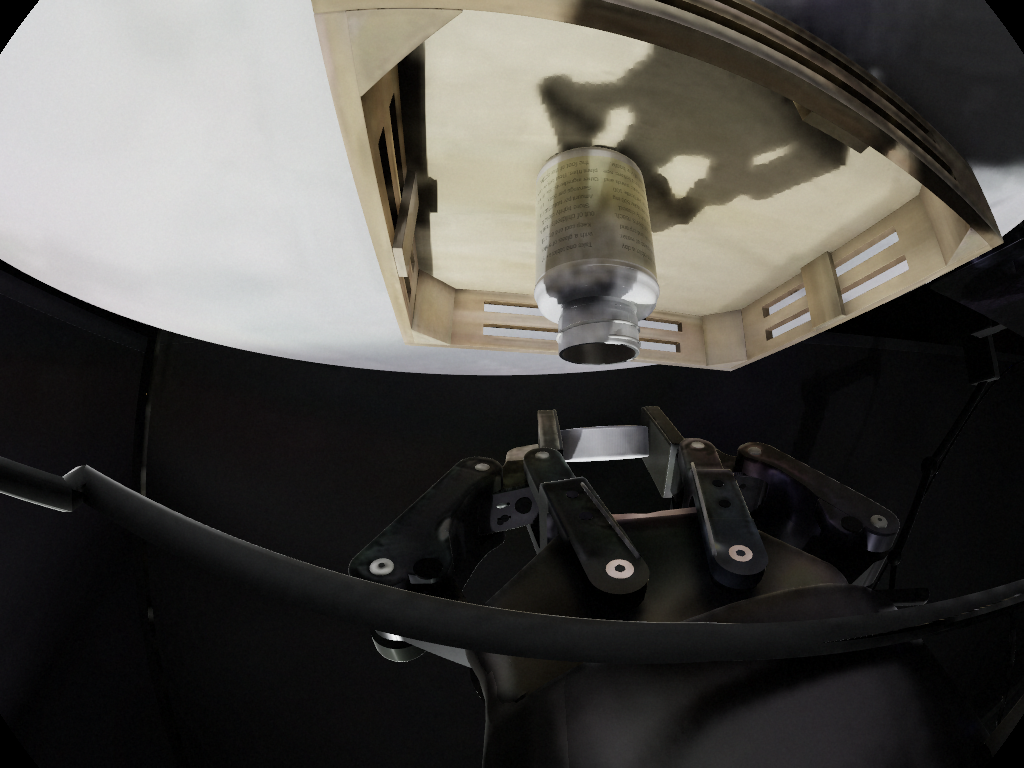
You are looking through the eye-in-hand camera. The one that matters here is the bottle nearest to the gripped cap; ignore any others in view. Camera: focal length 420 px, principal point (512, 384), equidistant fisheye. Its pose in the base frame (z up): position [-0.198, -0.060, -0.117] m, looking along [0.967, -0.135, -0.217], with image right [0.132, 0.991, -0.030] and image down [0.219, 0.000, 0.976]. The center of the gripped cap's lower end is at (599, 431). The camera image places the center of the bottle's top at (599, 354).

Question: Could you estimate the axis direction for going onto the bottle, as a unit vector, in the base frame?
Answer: [0.00, 0.00, -1.00]

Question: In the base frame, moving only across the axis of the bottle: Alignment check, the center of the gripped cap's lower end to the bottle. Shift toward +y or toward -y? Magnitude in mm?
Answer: 0.3 mm +y

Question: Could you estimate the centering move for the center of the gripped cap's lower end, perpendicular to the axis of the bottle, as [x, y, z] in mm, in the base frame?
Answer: [2.1, 0.3, 0.0]

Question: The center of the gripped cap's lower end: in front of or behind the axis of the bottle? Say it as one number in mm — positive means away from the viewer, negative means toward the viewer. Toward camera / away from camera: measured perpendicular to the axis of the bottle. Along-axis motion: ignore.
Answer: -2.1

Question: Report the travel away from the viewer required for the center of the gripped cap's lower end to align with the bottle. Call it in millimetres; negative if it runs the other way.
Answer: +2.1
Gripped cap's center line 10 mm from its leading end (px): (600, 455)
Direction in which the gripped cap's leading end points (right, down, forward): [-0.03, -0.98, 0.21]
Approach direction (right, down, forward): [0.03, -0.98, 0.22]
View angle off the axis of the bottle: 73.4°
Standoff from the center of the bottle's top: 32.8 mm
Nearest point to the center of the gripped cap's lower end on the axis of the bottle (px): (600, 431)
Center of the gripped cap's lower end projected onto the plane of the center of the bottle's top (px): (598, 353)
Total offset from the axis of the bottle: 2.1 mm
